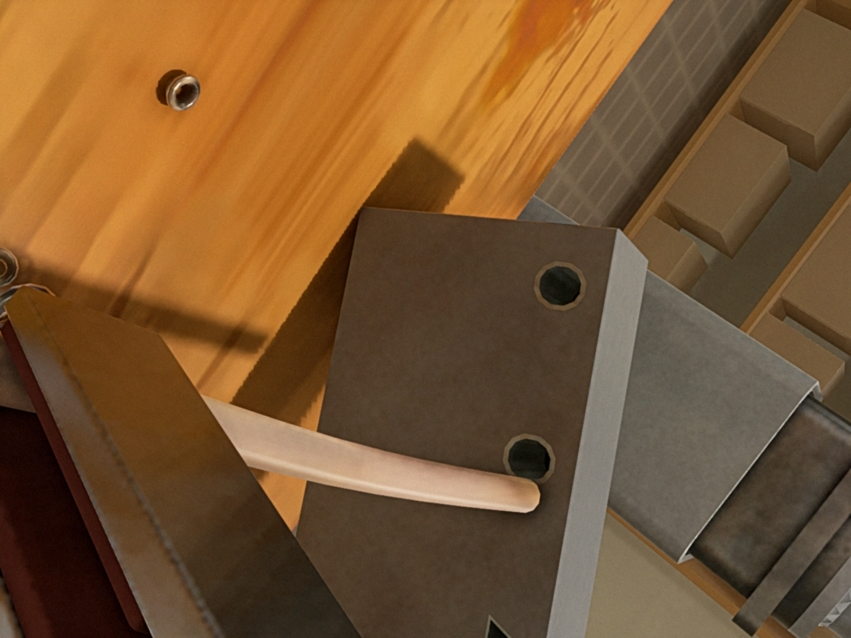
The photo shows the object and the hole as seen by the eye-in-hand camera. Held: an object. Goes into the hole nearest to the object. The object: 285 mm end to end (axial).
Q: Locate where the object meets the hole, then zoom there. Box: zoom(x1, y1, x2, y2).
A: zoom(450, 418, 670, 638)
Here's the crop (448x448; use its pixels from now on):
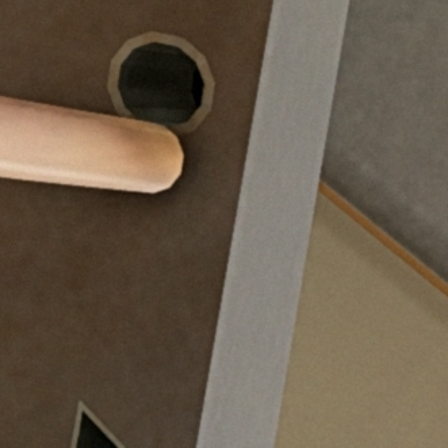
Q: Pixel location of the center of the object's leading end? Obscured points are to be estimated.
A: [151, 157]
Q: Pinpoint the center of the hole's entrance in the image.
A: [160, 84]
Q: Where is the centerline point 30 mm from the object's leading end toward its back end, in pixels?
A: [43, 143]
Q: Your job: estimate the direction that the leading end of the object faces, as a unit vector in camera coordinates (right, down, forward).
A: [0.50, 0.22, 0.84]
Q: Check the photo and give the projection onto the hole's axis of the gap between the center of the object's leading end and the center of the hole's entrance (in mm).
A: 3.9 mm
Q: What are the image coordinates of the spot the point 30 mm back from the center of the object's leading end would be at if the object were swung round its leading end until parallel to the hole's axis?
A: [65, 160]
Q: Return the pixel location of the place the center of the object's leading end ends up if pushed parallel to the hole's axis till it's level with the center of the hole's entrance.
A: [161, 157]
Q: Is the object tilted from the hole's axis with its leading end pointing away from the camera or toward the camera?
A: Toward
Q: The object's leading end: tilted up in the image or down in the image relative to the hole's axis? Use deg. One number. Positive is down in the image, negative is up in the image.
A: +3
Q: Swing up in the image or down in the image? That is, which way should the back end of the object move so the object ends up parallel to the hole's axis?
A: Down
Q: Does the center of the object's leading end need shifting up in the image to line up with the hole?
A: Yes
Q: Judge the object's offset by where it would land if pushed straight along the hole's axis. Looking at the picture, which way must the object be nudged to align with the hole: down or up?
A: Up
